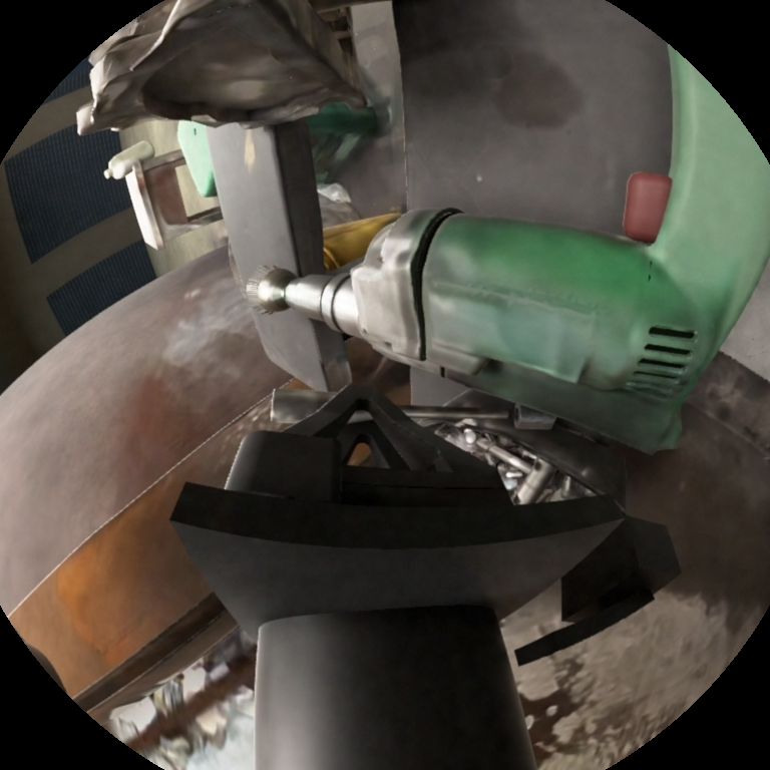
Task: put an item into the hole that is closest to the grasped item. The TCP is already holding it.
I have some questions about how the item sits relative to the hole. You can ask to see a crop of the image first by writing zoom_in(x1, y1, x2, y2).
zoom_in(450, 350, 560, 460)
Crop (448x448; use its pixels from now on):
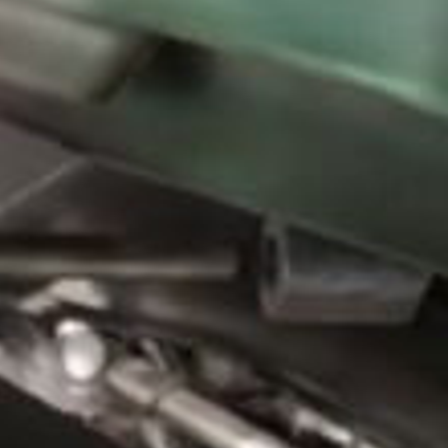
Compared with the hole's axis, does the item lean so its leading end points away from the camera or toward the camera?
Away
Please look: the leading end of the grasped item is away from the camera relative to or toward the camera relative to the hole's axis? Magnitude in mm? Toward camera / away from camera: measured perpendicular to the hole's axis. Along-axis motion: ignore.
Hard to tell from this view: probably between 7.0 mm toward and 3.0 mm away. A closer look or another angle would help.
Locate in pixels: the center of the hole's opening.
(271, 263)
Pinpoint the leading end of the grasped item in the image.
(243, 259)
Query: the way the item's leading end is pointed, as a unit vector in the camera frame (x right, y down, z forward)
[0.96, 0.06, 0.26]
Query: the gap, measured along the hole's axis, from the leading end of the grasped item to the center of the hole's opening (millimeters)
4.0 mm
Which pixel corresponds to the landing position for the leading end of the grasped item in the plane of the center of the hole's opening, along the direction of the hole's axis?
(271, 260)
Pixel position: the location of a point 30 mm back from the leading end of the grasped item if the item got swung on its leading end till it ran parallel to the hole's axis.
(29, 250)
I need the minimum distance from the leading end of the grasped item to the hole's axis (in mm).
0.6 mm
